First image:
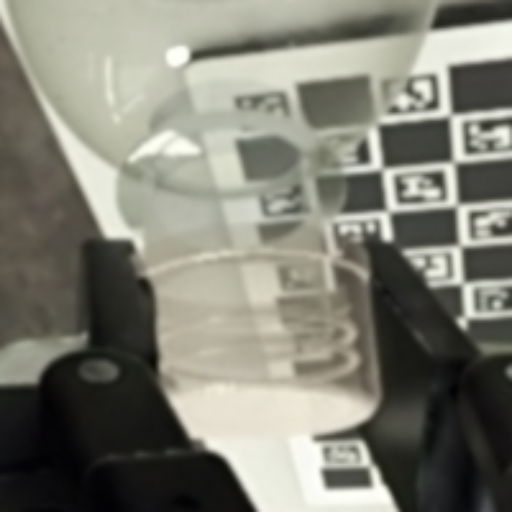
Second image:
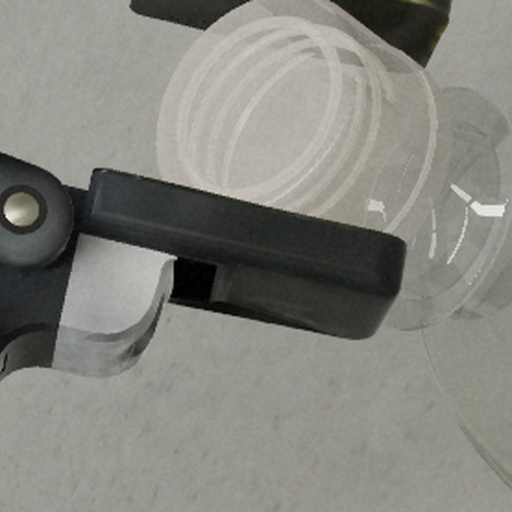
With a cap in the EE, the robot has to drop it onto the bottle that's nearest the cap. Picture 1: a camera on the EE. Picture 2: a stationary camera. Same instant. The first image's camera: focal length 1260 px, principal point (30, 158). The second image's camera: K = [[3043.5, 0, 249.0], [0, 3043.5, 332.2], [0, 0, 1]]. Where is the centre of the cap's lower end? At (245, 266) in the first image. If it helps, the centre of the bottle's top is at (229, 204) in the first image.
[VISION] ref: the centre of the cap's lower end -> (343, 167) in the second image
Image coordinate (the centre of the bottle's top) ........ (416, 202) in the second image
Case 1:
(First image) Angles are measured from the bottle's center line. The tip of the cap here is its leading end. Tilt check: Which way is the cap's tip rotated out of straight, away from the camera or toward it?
The tip is rotated 17° toward the camera.
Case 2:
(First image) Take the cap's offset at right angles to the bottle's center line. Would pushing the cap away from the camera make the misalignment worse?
No
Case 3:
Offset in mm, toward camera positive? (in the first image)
1 mm
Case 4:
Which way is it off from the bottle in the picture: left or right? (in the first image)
Right
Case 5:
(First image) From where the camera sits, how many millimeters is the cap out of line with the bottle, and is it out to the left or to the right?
2 mm, to the right
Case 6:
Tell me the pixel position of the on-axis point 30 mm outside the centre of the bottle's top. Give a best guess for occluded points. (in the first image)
(240, 396)
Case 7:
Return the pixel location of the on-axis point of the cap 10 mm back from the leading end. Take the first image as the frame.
(250, 341)
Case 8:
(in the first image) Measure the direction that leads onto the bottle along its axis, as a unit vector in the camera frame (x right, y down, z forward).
[0.06, -0.75, 0.66]
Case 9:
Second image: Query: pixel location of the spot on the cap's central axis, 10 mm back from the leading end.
(297, 135)
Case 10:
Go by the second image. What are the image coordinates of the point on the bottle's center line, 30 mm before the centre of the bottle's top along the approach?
(223, 131)
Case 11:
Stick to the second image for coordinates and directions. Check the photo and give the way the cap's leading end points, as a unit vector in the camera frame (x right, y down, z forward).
[0.57, 0.34, 0.75]
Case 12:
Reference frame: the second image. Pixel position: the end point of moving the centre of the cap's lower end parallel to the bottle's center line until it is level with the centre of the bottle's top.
(413, 193)
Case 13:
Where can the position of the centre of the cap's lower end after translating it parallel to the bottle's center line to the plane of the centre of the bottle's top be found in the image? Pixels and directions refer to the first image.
(241, 200)
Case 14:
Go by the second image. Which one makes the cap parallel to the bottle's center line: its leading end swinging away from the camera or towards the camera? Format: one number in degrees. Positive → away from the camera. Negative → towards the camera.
-14
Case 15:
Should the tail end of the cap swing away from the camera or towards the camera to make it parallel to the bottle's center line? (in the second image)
Away
